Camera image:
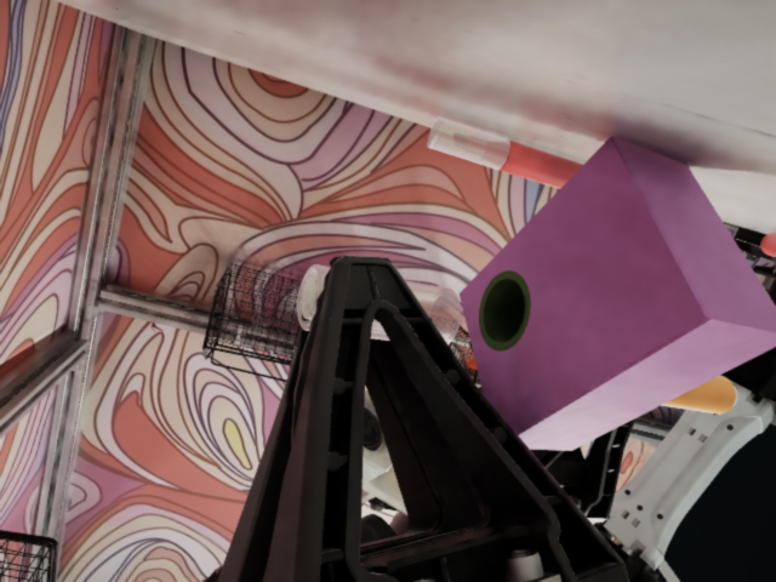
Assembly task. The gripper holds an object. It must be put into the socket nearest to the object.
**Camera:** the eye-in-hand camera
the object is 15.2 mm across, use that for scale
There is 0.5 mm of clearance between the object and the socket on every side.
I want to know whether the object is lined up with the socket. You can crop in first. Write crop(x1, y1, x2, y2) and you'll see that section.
crop(240, 130, 560, 450)
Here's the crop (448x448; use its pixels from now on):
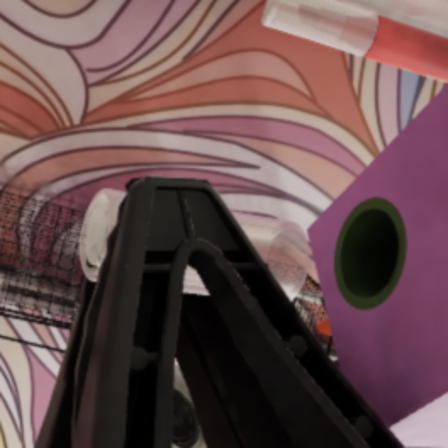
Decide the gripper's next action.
Shift the object 0.0042 m up in the image and 0.0078 m toward the camera. Then guide it straight in.
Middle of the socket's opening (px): (368,253)
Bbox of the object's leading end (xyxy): [262, 221, 309, 304]
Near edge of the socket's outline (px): (397,257)
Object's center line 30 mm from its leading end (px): (132,240)
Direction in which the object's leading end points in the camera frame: [0.88, 0.15, 0.45]
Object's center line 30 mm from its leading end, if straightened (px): (131,238)
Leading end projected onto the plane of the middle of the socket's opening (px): (339,271)
